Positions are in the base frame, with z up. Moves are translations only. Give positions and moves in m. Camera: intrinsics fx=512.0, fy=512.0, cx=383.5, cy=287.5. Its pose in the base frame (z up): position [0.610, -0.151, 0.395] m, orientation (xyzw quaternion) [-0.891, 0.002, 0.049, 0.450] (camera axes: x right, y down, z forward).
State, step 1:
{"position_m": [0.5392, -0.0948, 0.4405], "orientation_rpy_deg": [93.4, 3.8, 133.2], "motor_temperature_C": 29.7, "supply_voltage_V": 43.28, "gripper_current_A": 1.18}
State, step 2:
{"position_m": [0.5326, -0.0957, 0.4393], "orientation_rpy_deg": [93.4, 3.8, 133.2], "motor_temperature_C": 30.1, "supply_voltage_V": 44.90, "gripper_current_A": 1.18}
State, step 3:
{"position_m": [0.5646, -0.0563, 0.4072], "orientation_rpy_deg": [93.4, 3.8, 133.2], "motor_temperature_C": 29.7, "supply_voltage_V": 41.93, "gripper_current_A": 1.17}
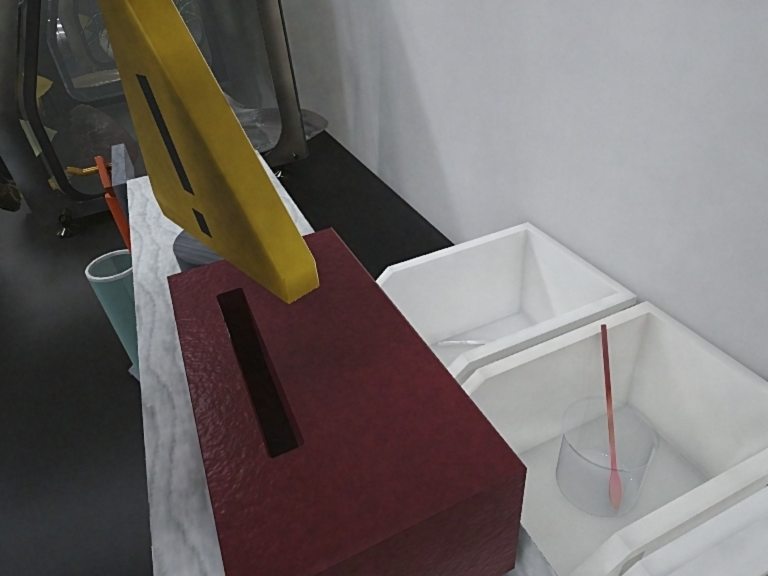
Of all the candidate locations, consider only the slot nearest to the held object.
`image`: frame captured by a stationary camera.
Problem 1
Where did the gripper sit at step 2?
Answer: [0.5326, -0.0957, 0.4393]
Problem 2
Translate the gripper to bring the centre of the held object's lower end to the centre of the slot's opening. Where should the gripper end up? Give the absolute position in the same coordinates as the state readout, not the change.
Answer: [0.5627, -0.0584, 0.3768]
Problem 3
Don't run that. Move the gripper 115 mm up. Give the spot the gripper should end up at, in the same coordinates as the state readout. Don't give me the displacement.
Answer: [0.5646, -0.0563, 0.5222]
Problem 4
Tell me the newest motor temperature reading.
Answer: 29.7 C
